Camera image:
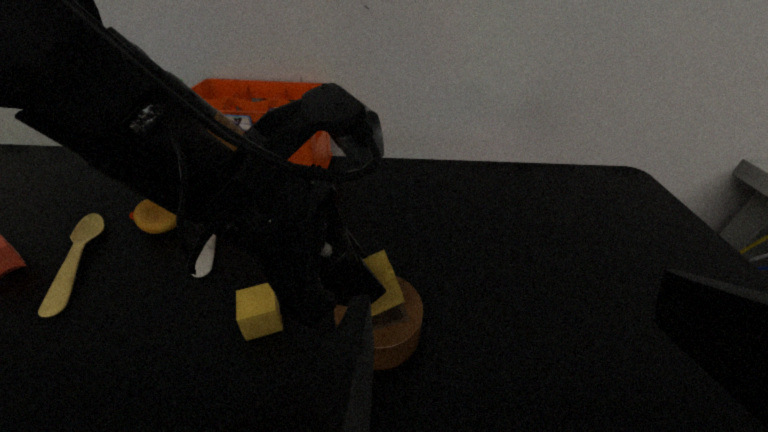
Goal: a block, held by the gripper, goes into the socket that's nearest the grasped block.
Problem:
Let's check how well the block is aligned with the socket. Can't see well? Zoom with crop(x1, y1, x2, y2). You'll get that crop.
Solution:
crop(350, 250, 460, 360)
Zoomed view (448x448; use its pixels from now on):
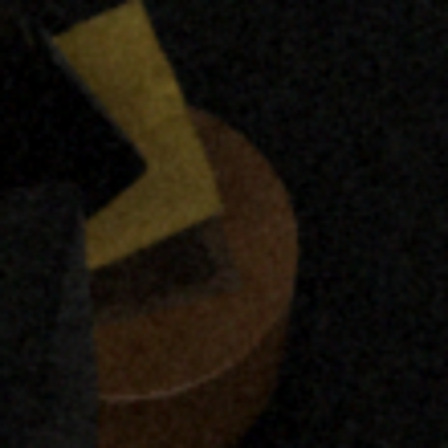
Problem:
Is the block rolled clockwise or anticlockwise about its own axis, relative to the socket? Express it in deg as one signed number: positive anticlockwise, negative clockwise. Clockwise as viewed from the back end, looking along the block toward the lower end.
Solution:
2
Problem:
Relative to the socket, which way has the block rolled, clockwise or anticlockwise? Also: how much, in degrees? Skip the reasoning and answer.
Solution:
2° anticlockwise
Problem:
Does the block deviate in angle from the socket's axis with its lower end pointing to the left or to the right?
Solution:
right
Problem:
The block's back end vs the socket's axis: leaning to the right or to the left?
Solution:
left
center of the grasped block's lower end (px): (123, 186)
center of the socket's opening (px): (116, 229)
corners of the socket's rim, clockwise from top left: (16, 185), (169, 147), (223, 275), (57, 320)
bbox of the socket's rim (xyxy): [16, 147, 223, 320]
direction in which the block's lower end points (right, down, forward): [0.23, 0.76, 0.61]
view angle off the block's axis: 40°
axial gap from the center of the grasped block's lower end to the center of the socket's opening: 17.5 mm
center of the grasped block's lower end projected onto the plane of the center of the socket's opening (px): (122, 236)
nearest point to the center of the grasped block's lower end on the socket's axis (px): (117, 179)
